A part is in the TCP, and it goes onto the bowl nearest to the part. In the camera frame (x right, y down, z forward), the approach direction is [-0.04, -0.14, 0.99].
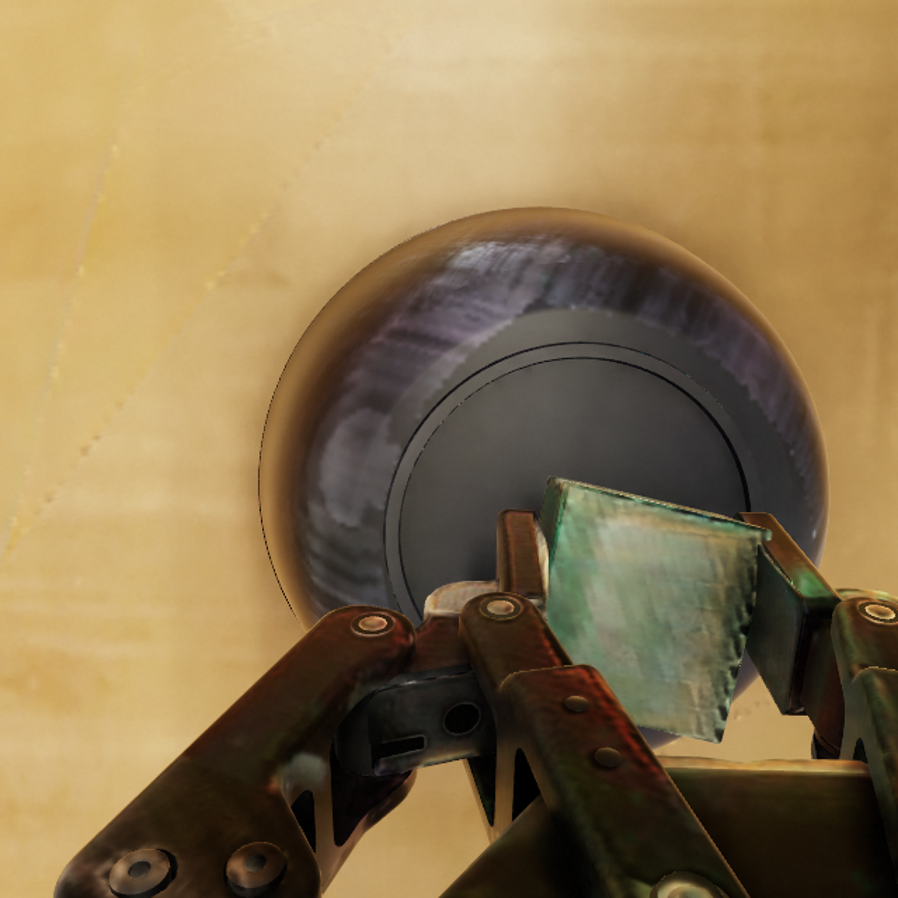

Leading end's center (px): (614, 586)
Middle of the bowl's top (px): (569, 534)
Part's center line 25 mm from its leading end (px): (638, 615)
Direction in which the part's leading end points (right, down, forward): [0.02, -0.05, 1.00]
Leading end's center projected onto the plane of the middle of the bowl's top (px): (589, 554)
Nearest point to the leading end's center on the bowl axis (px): (591, 563)
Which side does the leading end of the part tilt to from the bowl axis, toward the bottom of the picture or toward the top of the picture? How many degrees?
Down, 5.2°
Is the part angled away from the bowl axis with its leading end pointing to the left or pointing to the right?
Right
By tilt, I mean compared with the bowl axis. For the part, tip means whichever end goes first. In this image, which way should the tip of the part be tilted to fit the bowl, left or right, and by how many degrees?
Left, 3.4 degrees
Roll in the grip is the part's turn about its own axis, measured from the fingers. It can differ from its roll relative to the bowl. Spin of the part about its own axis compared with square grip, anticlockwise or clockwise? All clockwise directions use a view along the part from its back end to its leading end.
Clockwise
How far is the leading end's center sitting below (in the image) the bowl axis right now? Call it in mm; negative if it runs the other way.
5.0
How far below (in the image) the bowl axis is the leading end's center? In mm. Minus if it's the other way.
5.0
